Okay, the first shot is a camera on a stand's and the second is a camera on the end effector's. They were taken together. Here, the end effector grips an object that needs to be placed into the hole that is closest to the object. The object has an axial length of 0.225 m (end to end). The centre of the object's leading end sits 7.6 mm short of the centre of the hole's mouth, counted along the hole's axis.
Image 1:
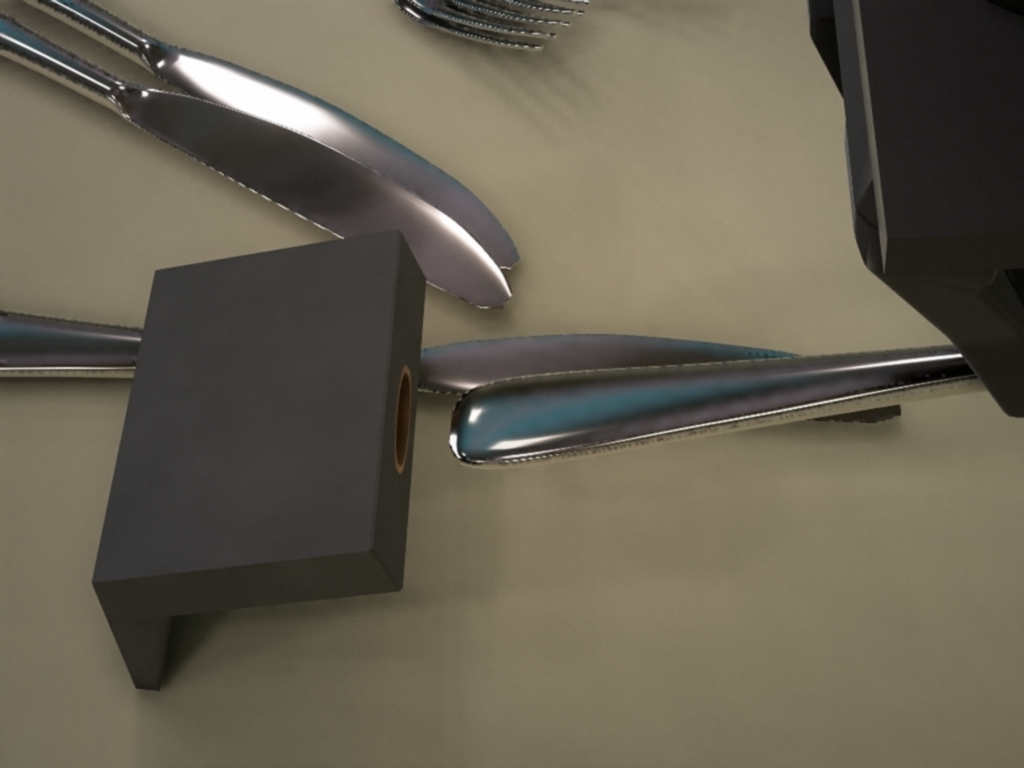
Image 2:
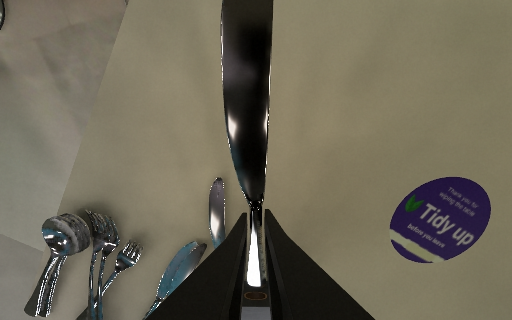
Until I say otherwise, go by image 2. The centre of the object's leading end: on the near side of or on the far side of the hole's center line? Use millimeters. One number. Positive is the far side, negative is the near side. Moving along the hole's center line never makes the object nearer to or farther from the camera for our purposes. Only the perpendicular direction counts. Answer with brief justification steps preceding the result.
Image 2: leading end at [256, 287], hole at [255, 295]
Image 1: leading end at [451, 429], hole at [403, 418]
Let g be the gap along the axis, d the offset away from image 2's camera, and s the offset to the right in image 2
s ≈ 0.9 mm
In image 2 it looks 6.6 mm out along the axis: 0.31 g + 0.95 d - 0.01 s = 6.6
In image 1 it looks 8.3 mm out along the axis: 0.95 g + 0.27 d - 0.16 s = 8.3
Solving: g = 7.6 mm, d = 4.5 mm
=> 4.5
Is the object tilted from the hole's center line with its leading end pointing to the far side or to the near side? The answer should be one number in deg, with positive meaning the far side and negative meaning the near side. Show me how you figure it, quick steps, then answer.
If it were straight, the object would be seen about 20° from end-on
It's seen about 20° from end-on
Its back end leans 20 - 20 = 0°
=> 0
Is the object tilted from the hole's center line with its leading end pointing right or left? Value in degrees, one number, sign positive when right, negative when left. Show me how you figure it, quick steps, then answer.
Leading end at [256, 287]
50 mm back along its center line: [255, 260]
If it were straight, that would be at [255, 260]
The difference has a component of 0.8 px right
At about 1.22 px/mm, that's 0.8 / 1.22 = 0.7 mm
Its back end leans asin(0.7 / 50) = 1° that way, so its leading end points left
=> -1
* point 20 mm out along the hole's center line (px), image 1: [512, 403]
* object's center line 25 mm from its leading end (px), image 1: [589, 412]
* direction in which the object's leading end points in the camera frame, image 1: [-0.96, 0.12, 0.25]
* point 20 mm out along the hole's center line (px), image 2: [255, 286]
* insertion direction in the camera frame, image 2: [0.02, 0.85, 0.53]
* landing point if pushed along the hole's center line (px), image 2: [256, 290]
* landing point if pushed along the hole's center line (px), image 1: [411, 434]
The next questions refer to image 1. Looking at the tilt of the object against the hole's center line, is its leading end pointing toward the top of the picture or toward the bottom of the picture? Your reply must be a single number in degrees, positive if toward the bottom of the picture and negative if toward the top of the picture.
-1
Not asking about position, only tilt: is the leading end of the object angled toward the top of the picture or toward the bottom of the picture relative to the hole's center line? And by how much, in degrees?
1° up
